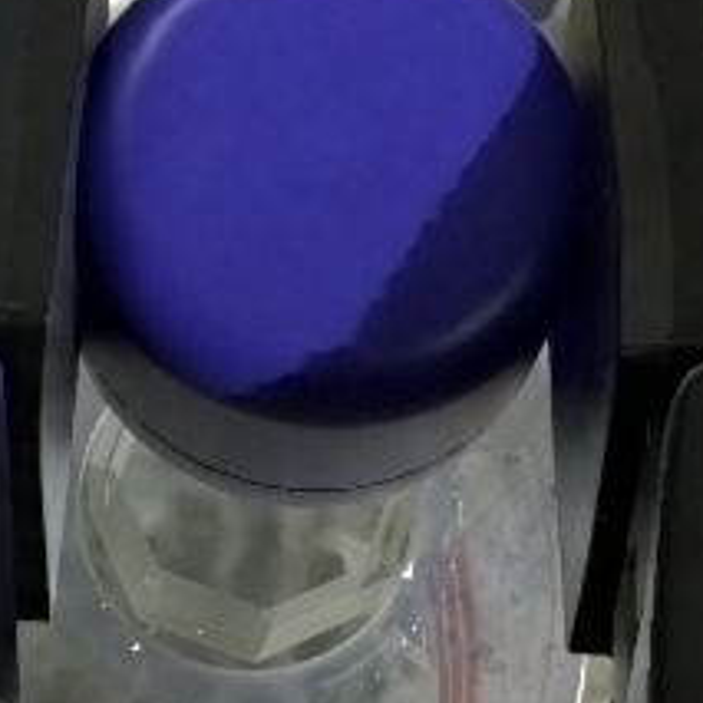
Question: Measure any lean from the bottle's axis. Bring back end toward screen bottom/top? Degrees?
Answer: Toward screen bottom, 3.9°

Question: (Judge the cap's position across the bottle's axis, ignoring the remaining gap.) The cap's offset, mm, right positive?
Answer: 0.7 mm

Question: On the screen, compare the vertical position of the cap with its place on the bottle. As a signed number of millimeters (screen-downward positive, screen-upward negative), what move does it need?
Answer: +5.6 mm
